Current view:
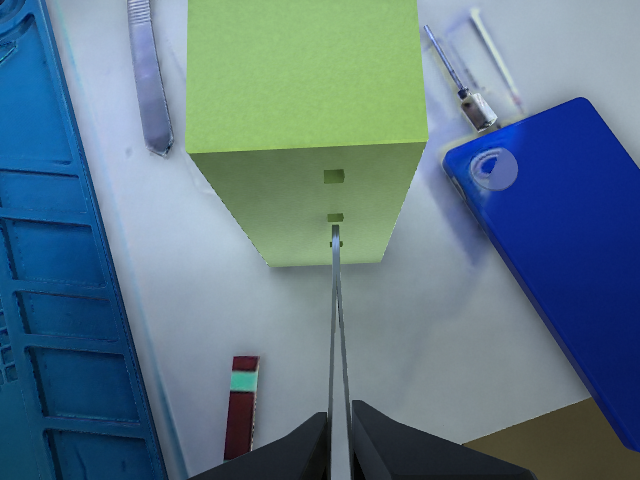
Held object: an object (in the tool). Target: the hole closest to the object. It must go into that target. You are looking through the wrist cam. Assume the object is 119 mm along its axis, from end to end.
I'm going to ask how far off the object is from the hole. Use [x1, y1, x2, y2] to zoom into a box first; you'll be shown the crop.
[270, 160, 410, 300]
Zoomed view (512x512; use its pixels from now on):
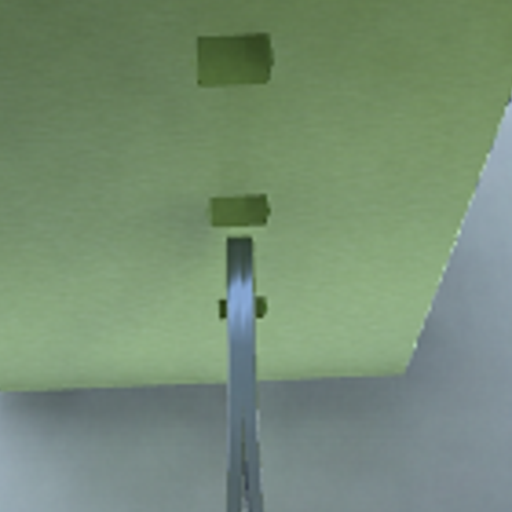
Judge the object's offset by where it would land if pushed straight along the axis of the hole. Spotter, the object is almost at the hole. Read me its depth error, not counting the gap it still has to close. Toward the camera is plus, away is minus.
+1.8 mm
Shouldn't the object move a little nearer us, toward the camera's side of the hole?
No
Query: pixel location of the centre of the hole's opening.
(238, 211)
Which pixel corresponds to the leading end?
(239, 242)
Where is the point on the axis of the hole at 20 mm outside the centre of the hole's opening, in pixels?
(248, 449)
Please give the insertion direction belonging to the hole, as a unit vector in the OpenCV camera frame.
[-0.04, -0.97, 0.22]
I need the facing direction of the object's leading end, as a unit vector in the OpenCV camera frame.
[-0.01, -0.94, 0.35]
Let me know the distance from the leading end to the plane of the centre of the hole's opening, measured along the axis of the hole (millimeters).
3.1 mm
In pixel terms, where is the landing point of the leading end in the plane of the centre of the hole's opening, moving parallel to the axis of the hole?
(237, 206)
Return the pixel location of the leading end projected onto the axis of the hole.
(239, 247)
